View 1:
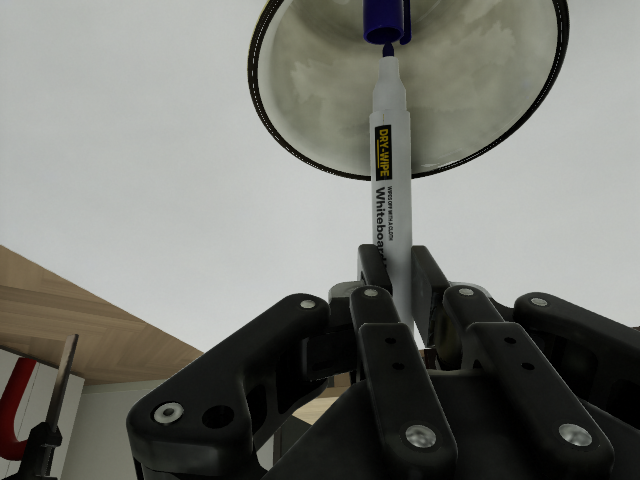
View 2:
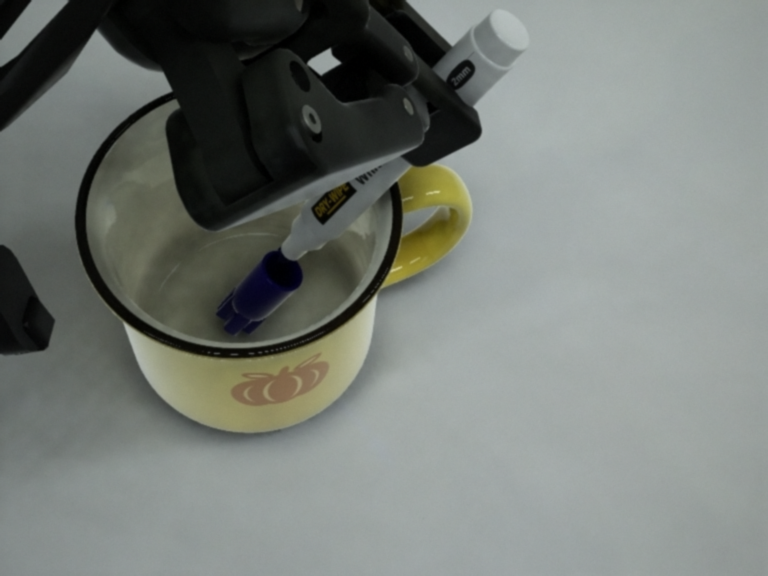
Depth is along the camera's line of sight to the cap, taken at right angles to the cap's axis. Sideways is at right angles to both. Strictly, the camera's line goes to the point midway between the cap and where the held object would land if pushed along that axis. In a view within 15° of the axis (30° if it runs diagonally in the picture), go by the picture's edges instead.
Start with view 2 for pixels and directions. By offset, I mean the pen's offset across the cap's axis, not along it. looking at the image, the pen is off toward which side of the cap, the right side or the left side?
the left side
